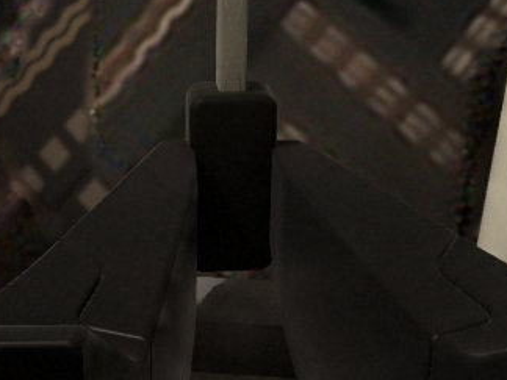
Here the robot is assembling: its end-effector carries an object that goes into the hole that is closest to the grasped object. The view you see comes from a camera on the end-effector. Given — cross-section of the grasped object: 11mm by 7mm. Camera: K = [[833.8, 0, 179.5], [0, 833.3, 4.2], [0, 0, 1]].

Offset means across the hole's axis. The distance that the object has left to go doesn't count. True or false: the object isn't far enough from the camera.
False

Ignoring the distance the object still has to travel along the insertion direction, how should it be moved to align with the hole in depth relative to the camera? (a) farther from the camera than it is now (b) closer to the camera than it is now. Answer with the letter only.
b

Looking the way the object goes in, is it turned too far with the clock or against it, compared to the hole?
Against it

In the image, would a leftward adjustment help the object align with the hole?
No

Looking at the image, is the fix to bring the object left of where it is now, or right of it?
The fix is to bring it right.

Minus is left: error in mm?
-2.5 mm
